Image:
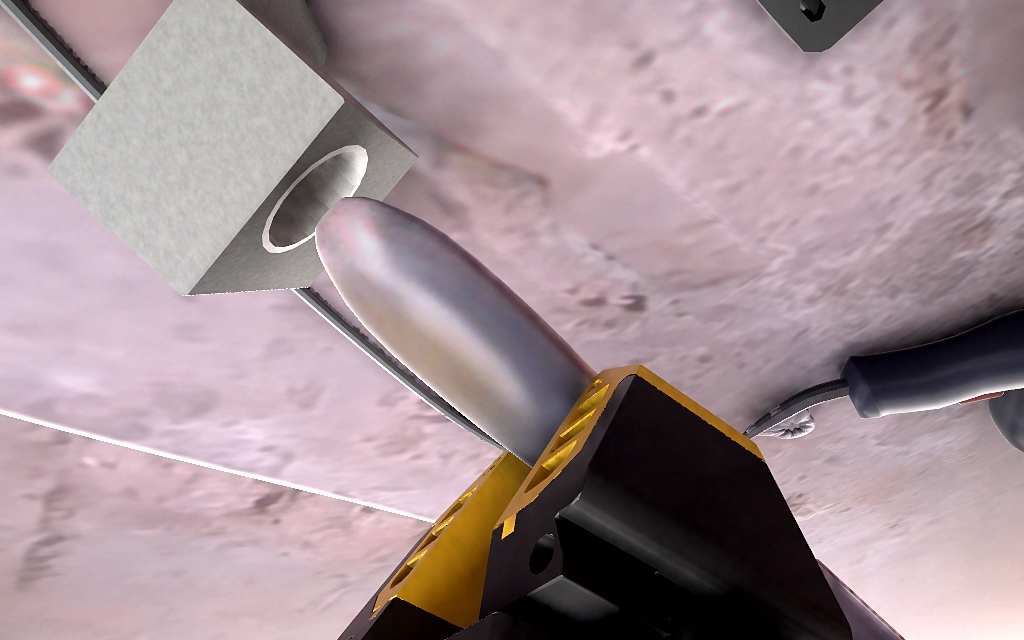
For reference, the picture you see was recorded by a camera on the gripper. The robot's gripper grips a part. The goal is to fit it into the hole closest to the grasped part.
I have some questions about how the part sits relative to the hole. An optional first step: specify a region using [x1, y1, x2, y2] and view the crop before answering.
[130, 0, 700, 570]
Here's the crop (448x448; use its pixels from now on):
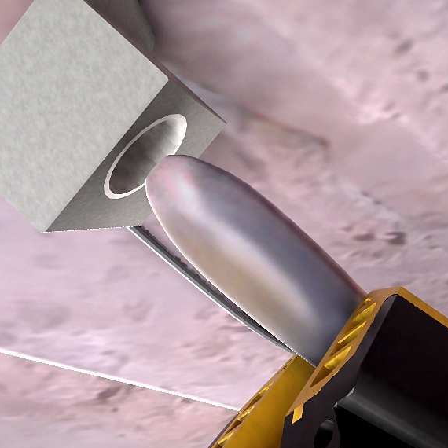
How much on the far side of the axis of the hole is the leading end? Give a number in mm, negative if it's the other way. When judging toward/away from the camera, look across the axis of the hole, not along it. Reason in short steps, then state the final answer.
Leading end at (158, 168), hole at (147, 157)
Gap along the axis ≈ 8.6 mm
Pushed straight in, it lands at (138, 150)
Its miss has a component of 11.5 px nearer to the camera
Scale that way ≈ 1.19 px/mm
Offset = 11.5 / 1.19 = 9.7 mm
So: -9.7
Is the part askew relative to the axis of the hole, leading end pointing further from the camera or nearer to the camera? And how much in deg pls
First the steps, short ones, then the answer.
If it were straight, the part would be seen about 71° from end-on
It's seen about 78° from end-on
Its tail end leans 78 - 71 = 7° further from the camera, so its leading end points nearer to the camera
So: 7° nearer
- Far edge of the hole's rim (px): (159, 169)
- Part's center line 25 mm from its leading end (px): (217, 221)
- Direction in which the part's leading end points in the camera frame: [-0.74, -0.67, -0.12]
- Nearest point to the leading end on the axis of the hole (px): (166, 174)
